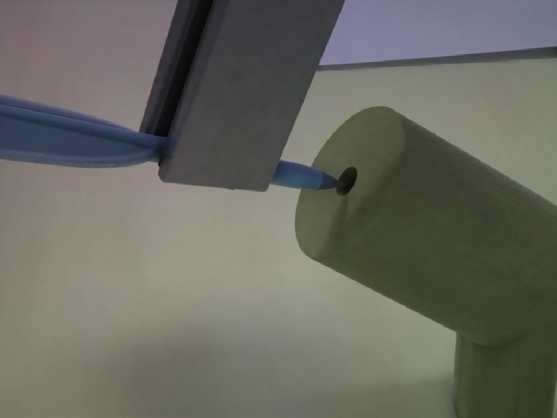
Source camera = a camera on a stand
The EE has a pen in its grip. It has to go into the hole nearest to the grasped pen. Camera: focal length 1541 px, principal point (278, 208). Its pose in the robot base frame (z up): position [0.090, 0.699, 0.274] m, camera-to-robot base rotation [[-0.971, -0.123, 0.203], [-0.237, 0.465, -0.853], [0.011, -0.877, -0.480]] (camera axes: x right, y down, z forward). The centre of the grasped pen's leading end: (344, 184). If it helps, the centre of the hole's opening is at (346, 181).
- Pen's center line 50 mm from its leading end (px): (185, 156)
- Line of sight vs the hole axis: 61°
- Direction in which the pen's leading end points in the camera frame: [0.82, 0.14, 0.56]
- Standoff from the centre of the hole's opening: 1.4 mm
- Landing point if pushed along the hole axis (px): (348, 187)
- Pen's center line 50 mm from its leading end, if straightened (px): (192, 102)
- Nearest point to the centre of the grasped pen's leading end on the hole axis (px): (342, 179)

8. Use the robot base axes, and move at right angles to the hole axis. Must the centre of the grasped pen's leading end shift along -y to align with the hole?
Yes

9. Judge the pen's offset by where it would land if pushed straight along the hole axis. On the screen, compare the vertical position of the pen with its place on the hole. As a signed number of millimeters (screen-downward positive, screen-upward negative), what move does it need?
-1.2 mm

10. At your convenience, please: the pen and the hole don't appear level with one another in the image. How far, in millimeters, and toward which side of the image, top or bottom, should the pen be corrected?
Toward the top, 1.2 mm

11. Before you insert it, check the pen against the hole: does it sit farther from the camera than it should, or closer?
Closer

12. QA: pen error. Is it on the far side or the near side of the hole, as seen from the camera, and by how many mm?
Near side, 2.3 mm

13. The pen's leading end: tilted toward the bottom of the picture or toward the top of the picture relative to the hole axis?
Up

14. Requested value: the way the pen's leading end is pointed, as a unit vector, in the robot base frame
[-0.70, -0.61, -0.38]

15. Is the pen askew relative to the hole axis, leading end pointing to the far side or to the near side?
Far side

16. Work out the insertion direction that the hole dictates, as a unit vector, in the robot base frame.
[-0.72, -0.39, -0.57]
